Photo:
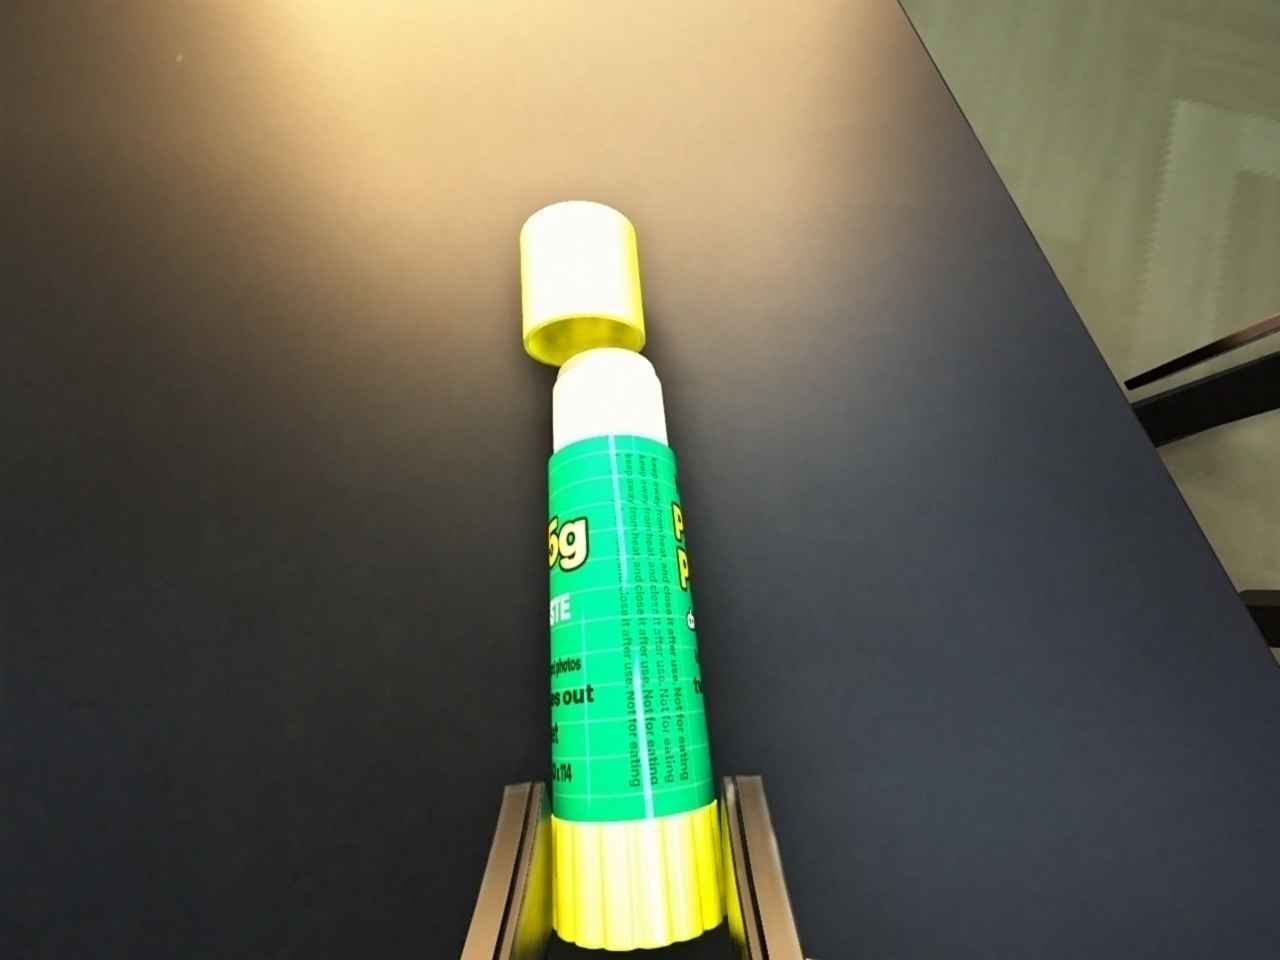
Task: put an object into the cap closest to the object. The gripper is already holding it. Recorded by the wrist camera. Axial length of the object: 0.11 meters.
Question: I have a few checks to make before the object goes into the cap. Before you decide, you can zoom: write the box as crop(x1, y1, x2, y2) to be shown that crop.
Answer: crop(290, 240, 910, 860)
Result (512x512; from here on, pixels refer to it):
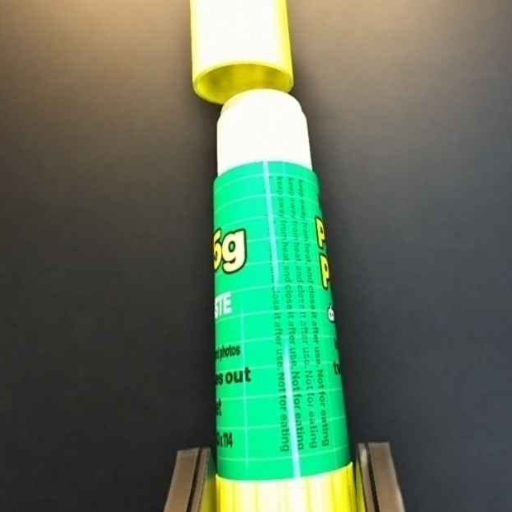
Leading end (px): (261, 113)
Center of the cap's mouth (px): (243, 86)
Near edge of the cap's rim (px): (241, 63)
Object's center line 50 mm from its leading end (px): (271, 272)
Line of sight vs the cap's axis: 64 deg
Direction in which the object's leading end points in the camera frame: [-0.08, -0.91, 0.40]
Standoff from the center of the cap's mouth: 7.5 mm
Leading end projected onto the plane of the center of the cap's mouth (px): (259, 90)
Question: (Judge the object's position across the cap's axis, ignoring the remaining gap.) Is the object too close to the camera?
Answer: No.
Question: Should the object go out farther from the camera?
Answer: No
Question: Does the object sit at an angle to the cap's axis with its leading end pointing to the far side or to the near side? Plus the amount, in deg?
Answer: Far side, 12 deg
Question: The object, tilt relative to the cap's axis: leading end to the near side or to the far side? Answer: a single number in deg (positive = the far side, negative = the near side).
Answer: 12
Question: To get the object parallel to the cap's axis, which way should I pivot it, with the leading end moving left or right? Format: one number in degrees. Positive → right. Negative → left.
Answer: -1
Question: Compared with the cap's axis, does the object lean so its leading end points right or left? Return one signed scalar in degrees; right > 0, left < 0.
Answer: 1
